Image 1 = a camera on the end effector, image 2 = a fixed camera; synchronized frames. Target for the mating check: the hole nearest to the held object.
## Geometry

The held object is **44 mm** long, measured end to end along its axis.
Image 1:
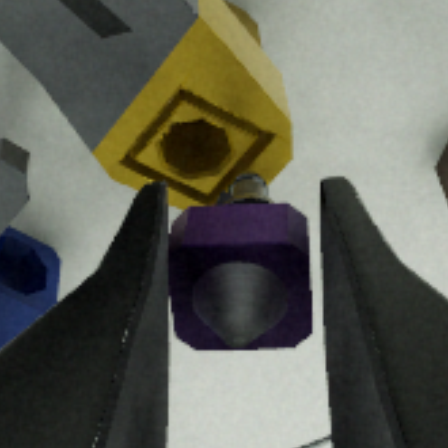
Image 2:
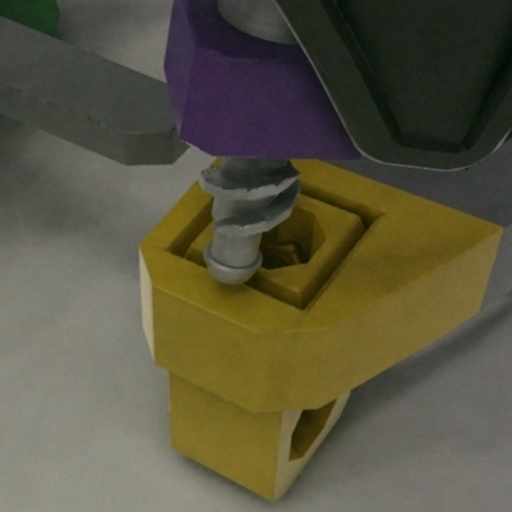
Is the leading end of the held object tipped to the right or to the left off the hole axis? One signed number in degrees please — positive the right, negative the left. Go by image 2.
-8

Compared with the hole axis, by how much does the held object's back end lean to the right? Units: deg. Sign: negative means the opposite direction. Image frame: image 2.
8

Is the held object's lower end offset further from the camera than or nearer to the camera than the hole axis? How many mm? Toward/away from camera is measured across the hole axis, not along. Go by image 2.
9.9 mm nearer

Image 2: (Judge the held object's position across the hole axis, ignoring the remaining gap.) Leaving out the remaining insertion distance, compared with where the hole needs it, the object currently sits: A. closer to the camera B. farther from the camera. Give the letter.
A

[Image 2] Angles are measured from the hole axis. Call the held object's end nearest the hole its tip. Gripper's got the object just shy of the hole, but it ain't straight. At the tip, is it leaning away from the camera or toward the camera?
Toward

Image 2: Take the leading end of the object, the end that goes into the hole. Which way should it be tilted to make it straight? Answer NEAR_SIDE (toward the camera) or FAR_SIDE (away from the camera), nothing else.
FAR_SIDE

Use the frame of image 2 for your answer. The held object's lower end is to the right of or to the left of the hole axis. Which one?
left
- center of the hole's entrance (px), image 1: [195, 150]
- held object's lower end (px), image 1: [248, 182]
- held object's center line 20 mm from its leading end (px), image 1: [244, 246]
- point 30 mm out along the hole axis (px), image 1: [203, 270]
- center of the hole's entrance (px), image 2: [275, 230]
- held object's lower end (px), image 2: [229, 272]
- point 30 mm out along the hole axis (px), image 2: [290, 29]
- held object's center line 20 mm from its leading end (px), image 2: [261, 131]
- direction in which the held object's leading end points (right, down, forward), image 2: [-0.04, 0.73, 0.68]
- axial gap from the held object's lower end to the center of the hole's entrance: 2.2 mm
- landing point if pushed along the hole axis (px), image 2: [228, 284]
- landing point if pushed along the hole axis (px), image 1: [247, 175]

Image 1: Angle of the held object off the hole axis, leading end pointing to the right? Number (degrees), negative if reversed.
6
